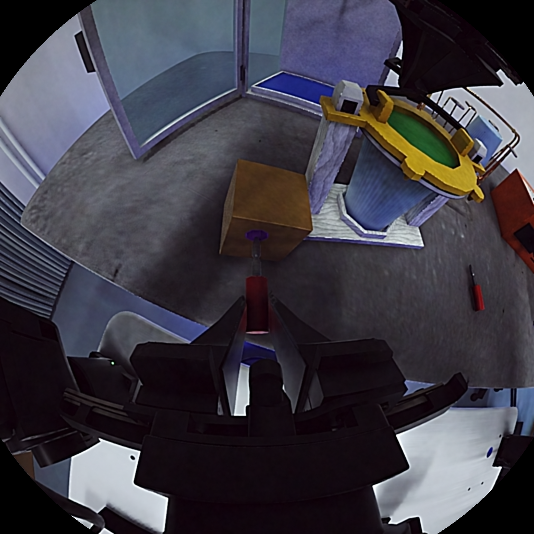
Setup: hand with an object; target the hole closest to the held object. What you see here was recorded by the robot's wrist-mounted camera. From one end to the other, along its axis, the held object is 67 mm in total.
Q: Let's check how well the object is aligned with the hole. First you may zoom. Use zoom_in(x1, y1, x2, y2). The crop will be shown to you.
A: zoom_in(220, 210, 330, 320)
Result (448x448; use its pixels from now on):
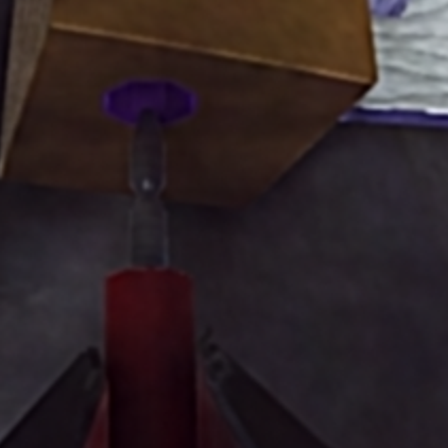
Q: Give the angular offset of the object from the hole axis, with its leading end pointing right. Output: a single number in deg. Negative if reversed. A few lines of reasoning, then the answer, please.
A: Leading end at (147, 110)
50 mm back along its center line: (149, 389)
If it were straight, that would be at (144, 392)
The difference has a component of 5.0 px right
At about 6.4 px/mm, that's 5.0 / 6.4 = 0.8 mm
Its tail end leans asin(0.8 / 50) = 1° that way, so its leading end points left
Answer: -1
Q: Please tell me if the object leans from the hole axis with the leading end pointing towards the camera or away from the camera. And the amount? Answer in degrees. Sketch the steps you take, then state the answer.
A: Leading end at (147, 110)
50 mm back along its center line: (149, 389)
If it were straight, that would be at (144, 392)
The difference has a component of 2.5 px towards the camera
At about 1.15 px/mm, that's 2.5 / 1.15 = 2.2 mm
Its tail end leans asin(2.2 / 50) = 3° that way, so its leading end points away from the camera
Answer: Away, 3°
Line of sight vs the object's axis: 59°
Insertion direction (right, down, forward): [-0.01, -0.94, 0.35]
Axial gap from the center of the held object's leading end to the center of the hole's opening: 2.4 mm
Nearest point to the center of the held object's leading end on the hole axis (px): (149, 115)
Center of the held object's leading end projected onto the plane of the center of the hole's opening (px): (147, 98)
